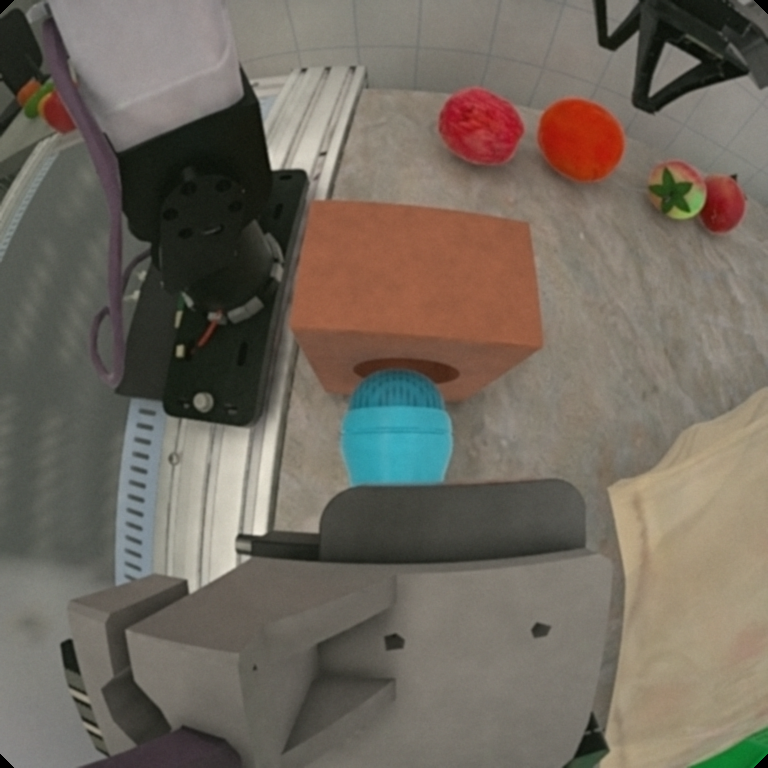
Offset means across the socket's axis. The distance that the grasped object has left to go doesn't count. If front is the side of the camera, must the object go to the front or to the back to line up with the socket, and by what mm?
To the back, 4.2 mm.
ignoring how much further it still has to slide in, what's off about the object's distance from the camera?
it's too close
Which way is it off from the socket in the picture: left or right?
Left
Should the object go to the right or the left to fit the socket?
It should go to the right.
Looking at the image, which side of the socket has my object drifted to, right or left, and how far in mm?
Left, 4.4 mm
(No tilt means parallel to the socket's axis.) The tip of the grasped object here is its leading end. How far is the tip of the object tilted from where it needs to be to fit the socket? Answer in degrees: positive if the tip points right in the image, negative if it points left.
-3.1°
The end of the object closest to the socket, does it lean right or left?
It leans left.
